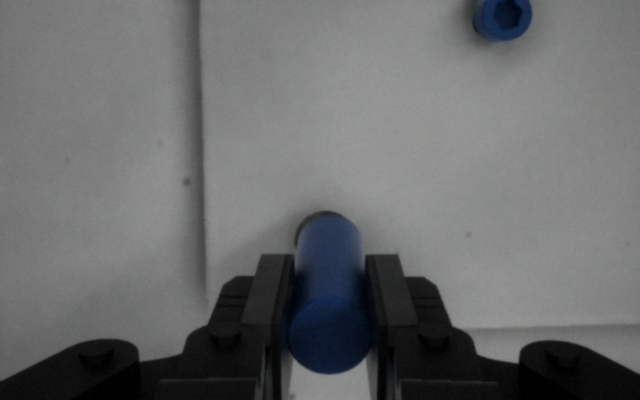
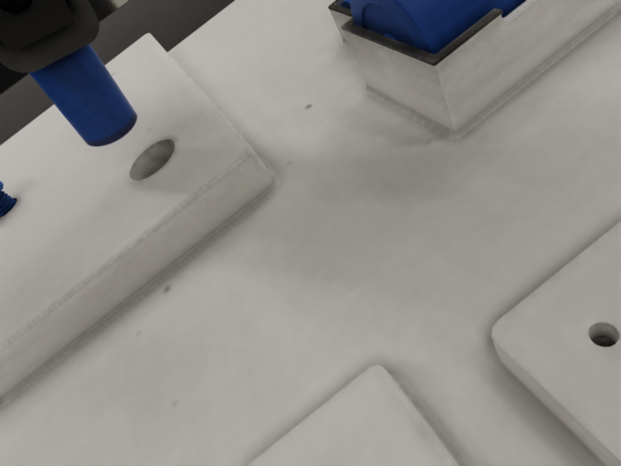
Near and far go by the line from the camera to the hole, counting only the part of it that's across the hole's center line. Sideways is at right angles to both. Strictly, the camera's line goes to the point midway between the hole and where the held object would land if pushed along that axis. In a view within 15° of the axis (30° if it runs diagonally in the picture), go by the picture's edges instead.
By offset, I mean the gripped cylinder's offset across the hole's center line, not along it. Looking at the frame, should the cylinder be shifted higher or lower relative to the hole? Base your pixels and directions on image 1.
Lower
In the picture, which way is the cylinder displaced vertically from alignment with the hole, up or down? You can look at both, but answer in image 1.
Up
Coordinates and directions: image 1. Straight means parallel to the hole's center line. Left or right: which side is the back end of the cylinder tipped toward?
Left
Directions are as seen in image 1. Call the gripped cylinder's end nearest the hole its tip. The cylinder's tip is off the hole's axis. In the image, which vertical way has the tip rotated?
Up
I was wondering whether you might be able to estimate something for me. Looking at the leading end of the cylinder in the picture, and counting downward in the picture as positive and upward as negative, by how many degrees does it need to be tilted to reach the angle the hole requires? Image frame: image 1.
+9°
